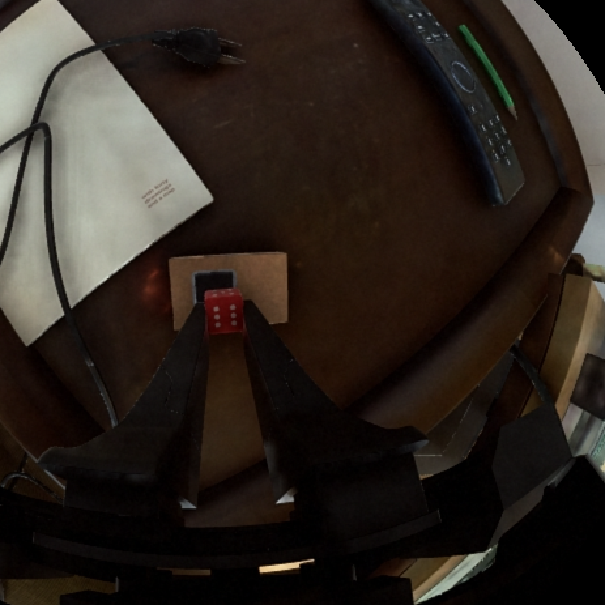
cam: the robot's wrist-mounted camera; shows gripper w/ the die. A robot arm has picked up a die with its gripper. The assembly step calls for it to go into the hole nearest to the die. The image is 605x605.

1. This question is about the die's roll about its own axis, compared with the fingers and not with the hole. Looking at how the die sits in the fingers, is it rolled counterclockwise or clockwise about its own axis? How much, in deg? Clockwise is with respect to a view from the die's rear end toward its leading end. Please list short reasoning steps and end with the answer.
Across its leading end, its midline runs from [206, 306] to [240, 303]
Square in the fingers, that would run from [205, 306] to [240, 304]
So it's rolled about 2° counterclockwise
=> counterclockwise, 2 deg

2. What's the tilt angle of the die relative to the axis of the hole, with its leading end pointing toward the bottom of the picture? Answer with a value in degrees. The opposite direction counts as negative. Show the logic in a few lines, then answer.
Leading end at [223, 305]
10 mm back along its center line: [224, 312]
If it were straight, that would be at [224, 310]
The difference has a component of 2.1 px toward the bottom of the picture
At about 2.6 px/mm, that's 2.1 / 2.6 = 0.8 mm
Its rear end leans asin(0.8 / 10) = 5° that way, so its leading end points toward the top of the picture
=> -5

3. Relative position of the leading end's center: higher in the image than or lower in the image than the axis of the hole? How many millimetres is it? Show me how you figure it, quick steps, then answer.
Leading end at [223, 305], hole at [214, 292]
Gap along the axis ≈ 1.7 mm
Pushed straight in, it lands at [222, 304]
Its miss has a component of 12.0 px toward the bottom of the picture
Scale that way ≈ 2.39 px/mm
Offset = 12.0 / 2.39 = 5.0 mm
=> lower, 5.0 mm

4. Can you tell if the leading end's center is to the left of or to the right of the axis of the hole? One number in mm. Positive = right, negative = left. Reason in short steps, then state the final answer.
Leading end at [223, 305], hole at [214, 292]
Gap along the axis ≈ 1.7 mm
Pushed straight in, it lands at [222, 304]
Its miss has a component of 8.0 px right
Scale that way ≈ 2.43 px/mm
Offset = 8.0 / 2.43 = 3.3 mm
=> 3.3

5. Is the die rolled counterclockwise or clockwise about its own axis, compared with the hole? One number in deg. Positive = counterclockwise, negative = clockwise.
2

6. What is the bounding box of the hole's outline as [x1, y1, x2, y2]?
[193, 271, 236, 313]

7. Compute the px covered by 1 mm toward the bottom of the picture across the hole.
2.4
